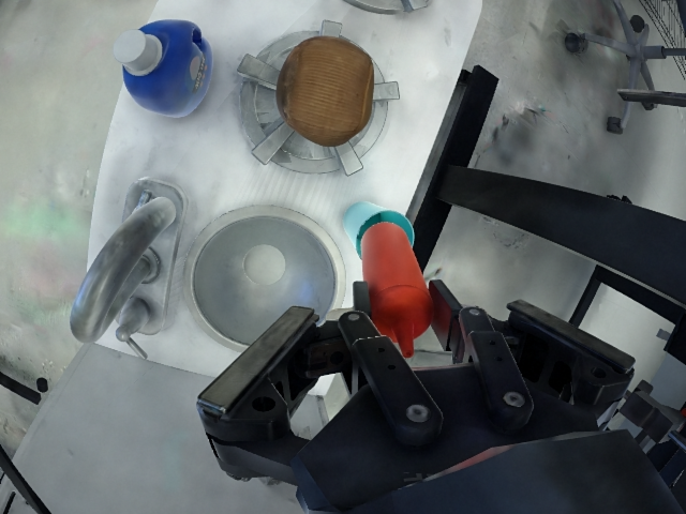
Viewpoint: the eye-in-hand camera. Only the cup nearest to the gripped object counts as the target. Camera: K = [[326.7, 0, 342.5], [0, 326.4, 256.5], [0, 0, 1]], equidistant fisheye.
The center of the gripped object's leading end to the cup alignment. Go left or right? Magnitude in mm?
right, 8.2 mm
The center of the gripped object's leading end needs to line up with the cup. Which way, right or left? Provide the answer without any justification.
right
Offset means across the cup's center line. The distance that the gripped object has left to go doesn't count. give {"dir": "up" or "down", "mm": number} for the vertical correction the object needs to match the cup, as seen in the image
{"dir": "down", "mm": 4.3}
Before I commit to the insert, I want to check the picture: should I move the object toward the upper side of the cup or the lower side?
Move it toward the lower side in the picture.
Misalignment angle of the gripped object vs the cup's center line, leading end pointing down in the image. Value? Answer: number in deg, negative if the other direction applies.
-7
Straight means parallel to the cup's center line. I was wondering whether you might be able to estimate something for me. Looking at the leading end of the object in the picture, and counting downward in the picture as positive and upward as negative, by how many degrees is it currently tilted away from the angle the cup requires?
-7°
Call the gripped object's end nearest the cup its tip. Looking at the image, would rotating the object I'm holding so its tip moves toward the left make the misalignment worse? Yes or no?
No
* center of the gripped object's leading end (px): [384, 243]
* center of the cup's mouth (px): [386, 240]
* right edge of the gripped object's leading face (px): [407, 244]
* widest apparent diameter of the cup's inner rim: 60 px
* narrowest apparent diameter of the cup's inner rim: 53 px
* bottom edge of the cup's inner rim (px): [384, 268]
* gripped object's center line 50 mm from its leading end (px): [392, 279]
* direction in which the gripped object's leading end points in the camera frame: [0.02, -0.46, 0.89]
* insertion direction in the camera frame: [-0.22, -0.34, 0.91]
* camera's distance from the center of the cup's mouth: 25.6 cm
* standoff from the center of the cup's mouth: 18.5 mm
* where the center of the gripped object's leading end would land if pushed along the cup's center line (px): [376, 236]
